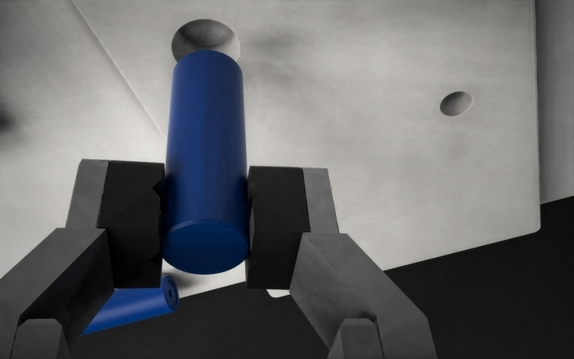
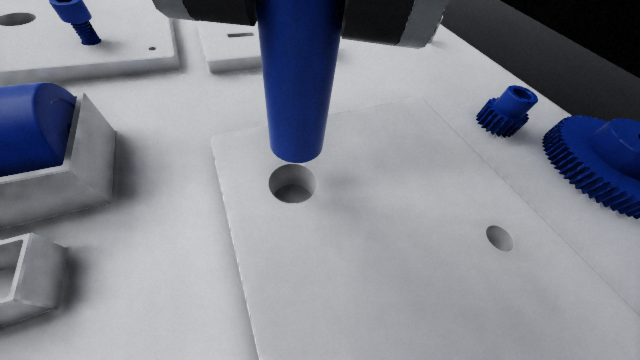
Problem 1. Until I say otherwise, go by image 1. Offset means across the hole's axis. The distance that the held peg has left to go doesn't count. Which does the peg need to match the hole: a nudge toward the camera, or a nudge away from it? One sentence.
It needs a nudge away from the camera.
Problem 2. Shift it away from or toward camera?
Away
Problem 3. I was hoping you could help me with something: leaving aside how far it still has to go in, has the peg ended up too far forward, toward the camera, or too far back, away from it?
forward
